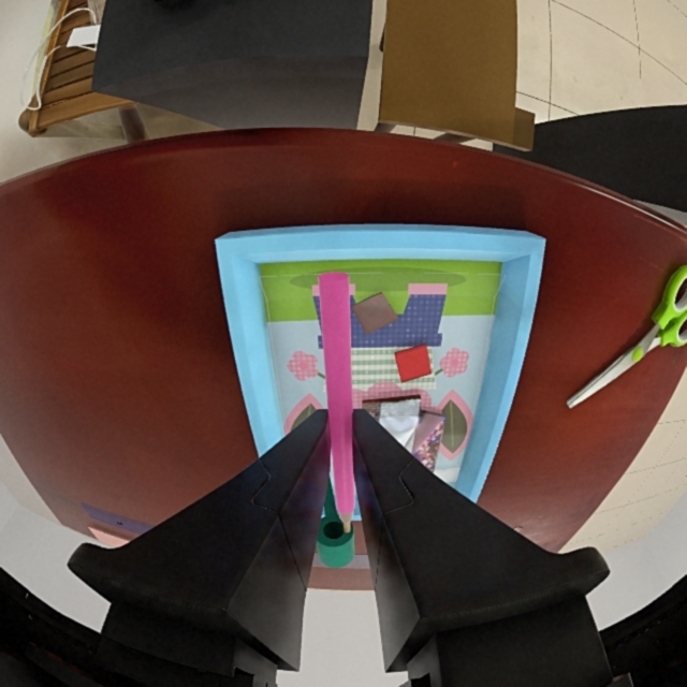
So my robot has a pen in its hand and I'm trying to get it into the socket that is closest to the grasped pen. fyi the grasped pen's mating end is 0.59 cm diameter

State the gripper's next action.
Move the pen 5.7 mm left. Then slide it straight in.
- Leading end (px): (347, 530)
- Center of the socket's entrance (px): (333, 530)
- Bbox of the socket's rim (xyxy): [322, 521, 344, 539]
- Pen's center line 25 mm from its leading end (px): (345, 497)
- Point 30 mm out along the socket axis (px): (329, 489)

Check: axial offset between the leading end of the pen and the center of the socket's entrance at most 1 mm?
Yes
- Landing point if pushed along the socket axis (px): (347, 530)
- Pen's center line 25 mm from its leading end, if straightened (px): (345, 497)
